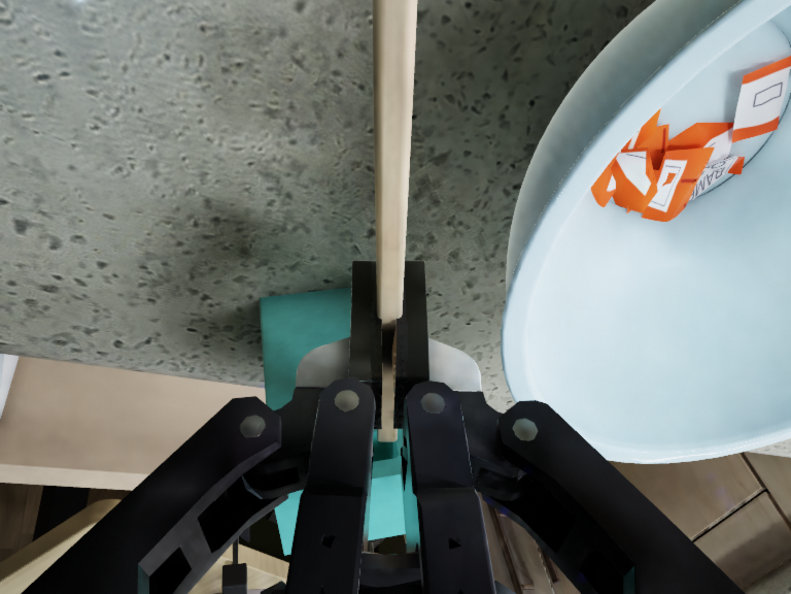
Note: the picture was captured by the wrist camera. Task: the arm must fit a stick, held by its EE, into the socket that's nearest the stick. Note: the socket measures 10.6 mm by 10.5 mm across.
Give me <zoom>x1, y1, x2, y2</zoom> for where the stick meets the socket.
<zoom>320, 340, 450, 470</zoom>
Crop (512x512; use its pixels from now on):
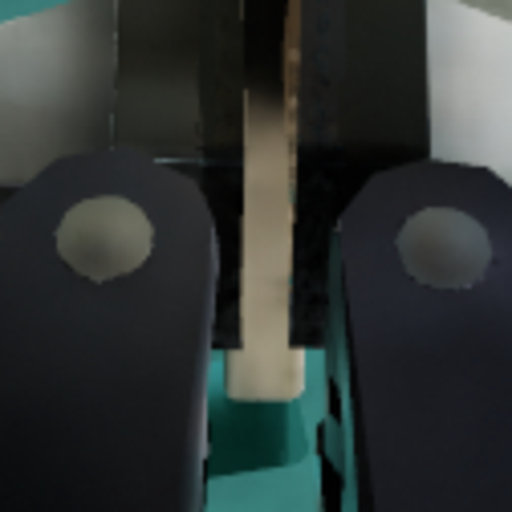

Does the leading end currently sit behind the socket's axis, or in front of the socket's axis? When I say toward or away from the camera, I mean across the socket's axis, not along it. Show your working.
Leading end at (263, 366), socket at (235, 415)
Gap along the axis ≈ 4.6 mm
Pushed straight in, it lands at (262, 399)
Its miss has a component of 16.1 px away from the viewer
Scale that way ≈ 10.72 px/mm
Offset = 16.1 / 10.72 = 1.5 mm
So: behind

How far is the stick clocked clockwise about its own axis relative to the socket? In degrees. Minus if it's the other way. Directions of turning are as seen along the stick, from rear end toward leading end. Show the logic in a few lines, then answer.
Across its leading end, its midline runs from (223, 366) to (302, 365)
Matched to the socket, that would run from (224, 372) to (301, 359)
So it's rolled about 10° clockwise
So: 10

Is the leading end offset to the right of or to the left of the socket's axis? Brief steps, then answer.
Leading end at (263, 366), socket at (235, 415)
Gap along the axis ≈ 4.6 mm
Pushed straight in, it lands at (262, 399)
Its miss has a component of 26.9 px to the right
Scale that way ≈ 12.49 px/mm
Offset = 26.9 / 12.49 = 2.2 mm
So: right

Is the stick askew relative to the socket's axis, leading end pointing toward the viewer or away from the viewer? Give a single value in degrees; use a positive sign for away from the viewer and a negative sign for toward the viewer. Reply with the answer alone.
7

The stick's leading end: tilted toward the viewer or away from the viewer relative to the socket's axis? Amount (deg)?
away, 7°

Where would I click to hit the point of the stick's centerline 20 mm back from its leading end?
(265, 239)

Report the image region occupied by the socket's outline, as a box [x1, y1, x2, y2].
[159, 350, 312, 482]

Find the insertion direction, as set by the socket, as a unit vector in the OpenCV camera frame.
[-0.03, 0.72, 0.70]

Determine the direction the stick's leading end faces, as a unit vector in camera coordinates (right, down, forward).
[-0.02, 0.63, 0.78]
